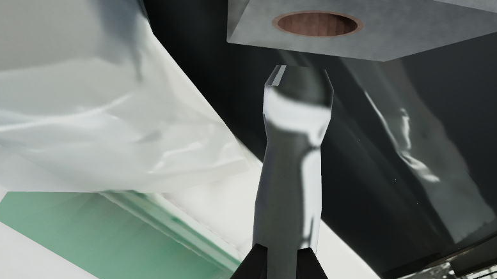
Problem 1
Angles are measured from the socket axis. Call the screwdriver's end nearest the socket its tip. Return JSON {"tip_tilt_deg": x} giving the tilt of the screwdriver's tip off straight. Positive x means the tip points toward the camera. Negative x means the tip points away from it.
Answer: {"tip_tilt_deg": 7}

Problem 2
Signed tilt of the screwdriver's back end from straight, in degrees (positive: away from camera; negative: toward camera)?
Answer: +7°

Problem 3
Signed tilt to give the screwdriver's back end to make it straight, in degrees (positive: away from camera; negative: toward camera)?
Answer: -7°

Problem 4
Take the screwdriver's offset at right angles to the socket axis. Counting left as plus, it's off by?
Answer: 4 mm

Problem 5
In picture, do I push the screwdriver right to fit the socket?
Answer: Yes

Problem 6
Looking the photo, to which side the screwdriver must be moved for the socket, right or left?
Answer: Right

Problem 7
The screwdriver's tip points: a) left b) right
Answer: b

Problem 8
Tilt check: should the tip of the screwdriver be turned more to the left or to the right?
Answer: left
